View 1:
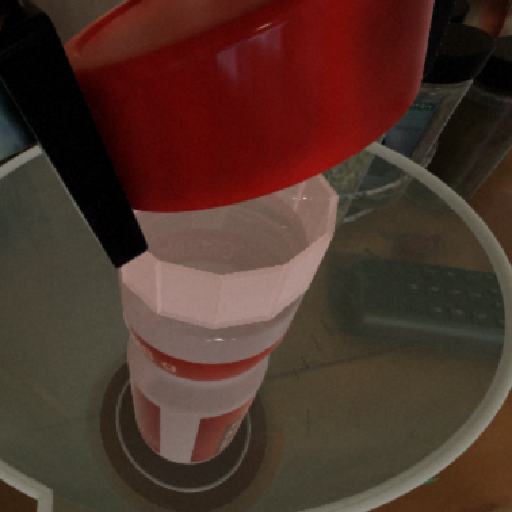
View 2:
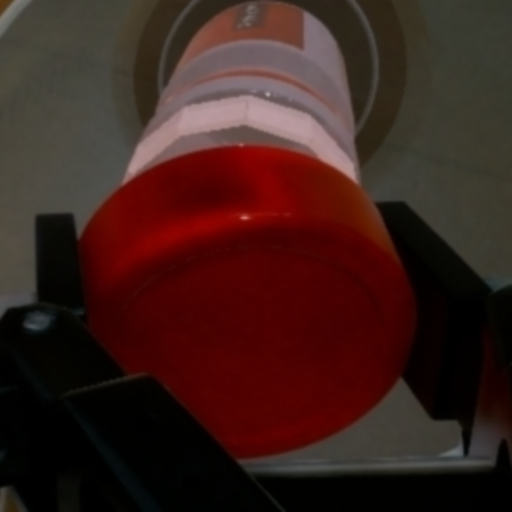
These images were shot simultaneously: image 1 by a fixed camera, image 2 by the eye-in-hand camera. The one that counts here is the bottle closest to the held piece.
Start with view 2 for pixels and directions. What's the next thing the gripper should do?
Swing the held piece's rear end 13° to the left and 13° nearer to the camera, pivoting on its leading end. Then guide it straight on.
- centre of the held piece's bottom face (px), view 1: [232, 119]
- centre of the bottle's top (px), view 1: [219, 194]
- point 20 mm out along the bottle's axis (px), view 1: [233, 94]
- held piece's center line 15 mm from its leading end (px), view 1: [214, 19]
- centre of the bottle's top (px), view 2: [233, 239]
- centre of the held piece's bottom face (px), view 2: [226, 275]
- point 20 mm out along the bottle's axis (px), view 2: [227, 286]
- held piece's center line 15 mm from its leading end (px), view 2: [240, 334]
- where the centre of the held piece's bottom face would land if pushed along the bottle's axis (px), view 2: [231, 239]
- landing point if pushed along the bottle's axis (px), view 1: [221, 194]
